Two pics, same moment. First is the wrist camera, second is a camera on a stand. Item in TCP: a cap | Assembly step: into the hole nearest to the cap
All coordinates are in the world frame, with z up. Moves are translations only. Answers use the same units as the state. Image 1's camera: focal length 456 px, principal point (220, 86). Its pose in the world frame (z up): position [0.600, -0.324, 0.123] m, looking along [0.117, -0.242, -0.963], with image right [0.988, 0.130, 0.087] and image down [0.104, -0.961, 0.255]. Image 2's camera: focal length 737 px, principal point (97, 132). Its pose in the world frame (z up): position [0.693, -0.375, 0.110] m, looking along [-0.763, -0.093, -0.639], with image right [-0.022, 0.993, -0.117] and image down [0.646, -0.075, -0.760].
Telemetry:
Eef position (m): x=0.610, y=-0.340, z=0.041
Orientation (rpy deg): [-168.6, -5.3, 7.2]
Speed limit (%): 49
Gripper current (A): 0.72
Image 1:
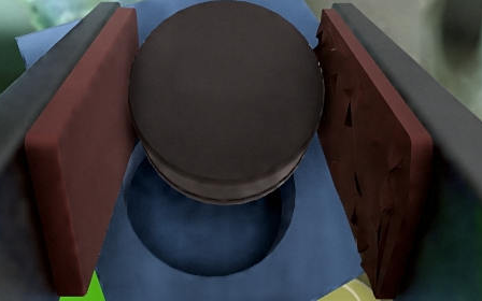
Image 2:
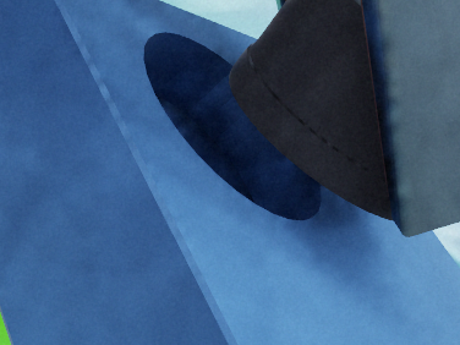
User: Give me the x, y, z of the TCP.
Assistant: x=0.610, y=-0.340, z=0.041
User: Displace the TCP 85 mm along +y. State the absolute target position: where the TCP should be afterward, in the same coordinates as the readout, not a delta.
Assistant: x=0.610, y=-0.255, z=0.041
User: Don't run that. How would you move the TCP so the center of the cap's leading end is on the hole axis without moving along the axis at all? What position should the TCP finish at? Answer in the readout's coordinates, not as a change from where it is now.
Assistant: x=0.608, y=-0.348, z=0.049
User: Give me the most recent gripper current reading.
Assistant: 0.72 A
